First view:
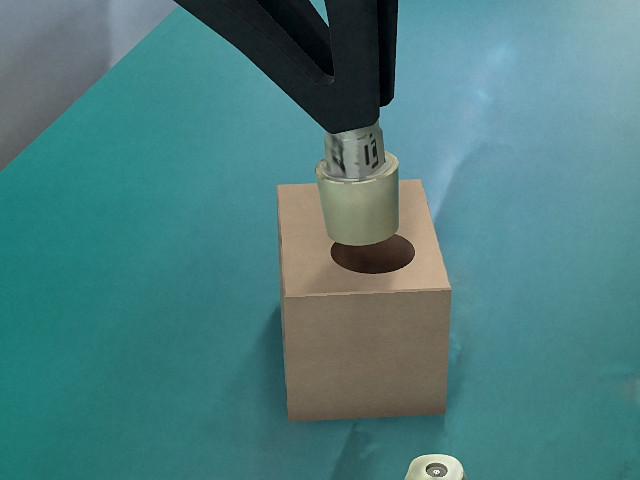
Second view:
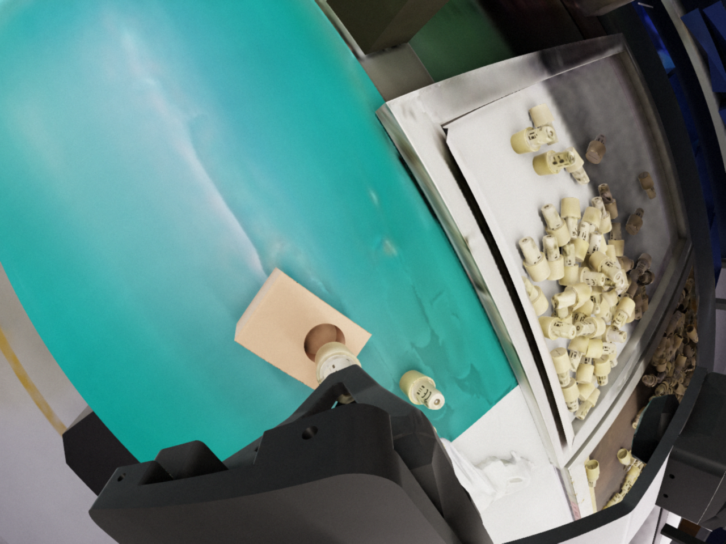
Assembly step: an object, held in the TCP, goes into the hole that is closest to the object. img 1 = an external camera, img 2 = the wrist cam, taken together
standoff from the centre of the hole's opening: 10.5 mm
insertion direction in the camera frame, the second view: [-0.32, -0.07, 0.94]
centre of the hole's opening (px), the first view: (372, 251)
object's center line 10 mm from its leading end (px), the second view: (336, 366)
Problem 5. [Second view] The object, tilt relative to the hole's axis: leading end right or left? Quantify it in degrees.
5.7° right
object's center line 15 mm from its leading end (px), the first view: (357, 180)
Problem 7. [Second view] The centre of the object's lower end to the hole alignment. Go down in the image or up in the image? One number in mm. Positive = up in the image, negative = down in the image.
5.7
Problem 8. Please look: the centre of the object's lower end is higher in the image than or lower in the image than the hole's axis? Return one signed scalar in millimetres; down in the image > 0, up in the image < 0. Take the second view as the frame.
5.7
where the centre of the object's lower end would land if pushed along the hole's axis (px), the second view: (328, 353)
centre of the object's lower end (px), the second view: (333, 359)
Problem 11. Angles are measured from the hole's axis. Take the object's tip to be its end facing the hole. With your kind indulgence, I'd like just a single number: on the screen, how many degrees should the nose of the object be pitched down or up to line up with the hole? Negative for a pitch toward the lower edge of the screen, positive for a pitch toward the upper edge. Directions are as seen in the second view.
-2.1°
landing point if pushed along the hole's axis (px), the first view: (362, 261)
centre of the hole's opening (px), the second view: (324, 344)
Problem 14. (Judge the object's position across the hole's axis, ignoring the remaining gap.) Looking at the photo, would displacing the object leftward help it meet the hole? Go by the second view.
Yes
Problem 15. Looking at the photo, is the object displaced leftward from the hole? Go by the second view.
No
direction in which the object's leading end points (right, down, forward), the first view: [0.10, 0.88, 0.47]
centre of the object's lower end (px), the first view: (362, 229)
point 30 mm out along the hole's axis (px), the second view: (338, 360)
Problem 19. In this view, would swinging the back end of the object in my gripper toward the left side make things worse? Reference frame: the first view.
Yes
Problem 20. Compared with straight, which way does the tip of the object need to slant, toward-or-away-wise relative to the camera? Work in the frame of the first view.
Away from the camera
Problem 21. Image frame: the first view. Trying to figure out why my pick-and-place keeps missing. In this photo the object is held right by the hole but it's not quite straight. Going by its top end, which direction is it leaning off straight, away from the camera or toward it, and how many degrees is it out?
Away from the camera, 2.8°
